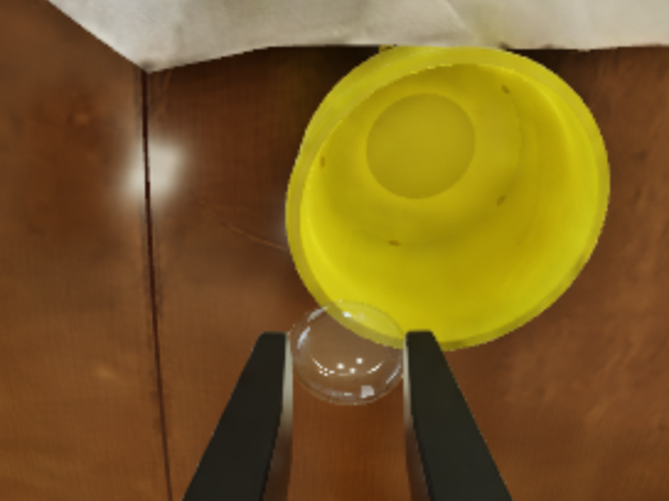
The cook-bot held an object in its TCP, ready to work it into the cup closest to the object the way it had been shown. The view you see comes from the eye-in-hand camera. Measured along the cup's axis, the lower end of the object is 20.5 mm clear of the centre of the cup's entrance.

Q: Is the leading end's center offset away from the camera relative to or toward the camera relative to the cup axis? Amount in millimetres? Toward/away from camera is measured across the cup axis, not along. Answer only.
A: Away, 4.7 mm
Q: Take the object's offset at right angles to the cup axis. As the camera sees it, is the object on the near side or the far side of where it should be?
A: the far side
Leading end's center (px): (346, 343)
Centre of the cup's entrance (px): (455, 213)
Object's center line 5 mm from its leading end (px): (348, 362)
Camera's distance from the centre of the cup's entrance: 14.5 cm
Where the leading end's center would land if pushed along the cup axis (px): (334, 280)
